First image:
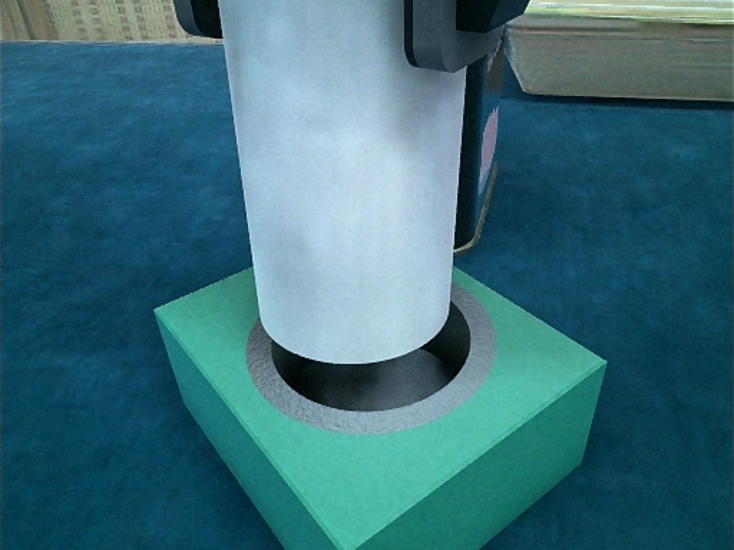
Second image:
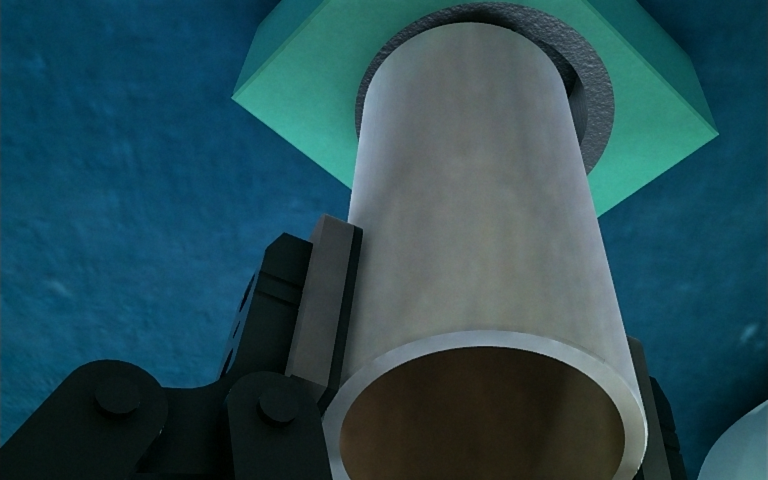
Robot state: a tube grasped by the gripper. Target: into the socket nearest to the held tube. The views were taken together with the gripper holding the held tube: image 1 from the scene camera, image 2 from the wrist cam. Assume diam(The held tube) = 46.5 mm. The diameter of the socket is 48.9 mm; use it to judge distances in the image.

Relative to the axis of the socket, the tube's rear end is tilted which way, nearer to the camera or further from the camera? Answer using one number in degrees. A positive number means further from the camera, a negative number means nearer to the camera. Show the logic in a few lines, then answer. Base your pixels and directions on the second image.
If it were straight, the tube would be seen about 33° from end-on
It's seen about 29° from end-on
Its rear end leans 33 - 29 = 4° nearer to the camera, so its leading end points further from the camera
Answer: -4
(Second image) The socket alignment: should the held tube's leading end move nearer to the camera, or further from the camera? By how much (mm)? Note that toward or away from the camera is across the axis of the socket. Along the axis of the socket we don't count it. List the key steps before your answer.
The second image: leading end at (464, 118), socket at (482, 121)
The first image: leading end at (354, 302), socket at (370, 335)
Let g be the gap along the axis, d the offset away from the second image's camera, and s the offset to the right in the second image
s ≈ -4.2 mm
In the second image it looks -0.8 mm out along the axis: 0.54 g + 0.84 d + 0.02 s = -0.8
In the first image it looks 8.4 mm out along the axis: 0.75 g - 0.66 d - 0.1 s = 8.4
Solving: g = 6.3 mm, d = -4.9 mm
Answer: 4.9 mm further
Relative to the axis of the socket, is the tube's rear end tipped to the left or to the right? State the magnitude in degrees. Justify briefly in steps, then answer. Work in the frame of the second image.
Leading end at (464, 118)
50 mm back along its center line: (470, 251)
If it were straight, that would be at (463, 265)
The difference has a component of 7.5 px to the right
At about 5.46 px/mm, that's 7.5 / 5.46 = 1.4 mm
Its rear end leans asin(1.4 / 50) = 2° that way, so its leading end points to the left
Answer: 2° right
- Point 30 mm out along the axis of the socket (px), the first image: (364, 232)
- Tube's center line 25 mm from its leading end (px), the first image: (352, 211)
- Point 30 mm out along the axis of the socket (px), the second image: (484, 199)
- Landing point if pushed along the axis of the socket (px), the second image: (464, 103)
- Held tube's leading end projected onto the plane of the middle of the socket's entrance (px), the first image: (356, 321)
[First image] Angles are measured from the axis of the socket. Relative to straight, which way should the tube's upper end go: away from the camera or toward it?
Its upper end should go toward the camera.
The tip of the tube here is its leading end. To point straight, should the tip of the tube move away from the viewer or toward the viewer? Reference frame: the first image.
away
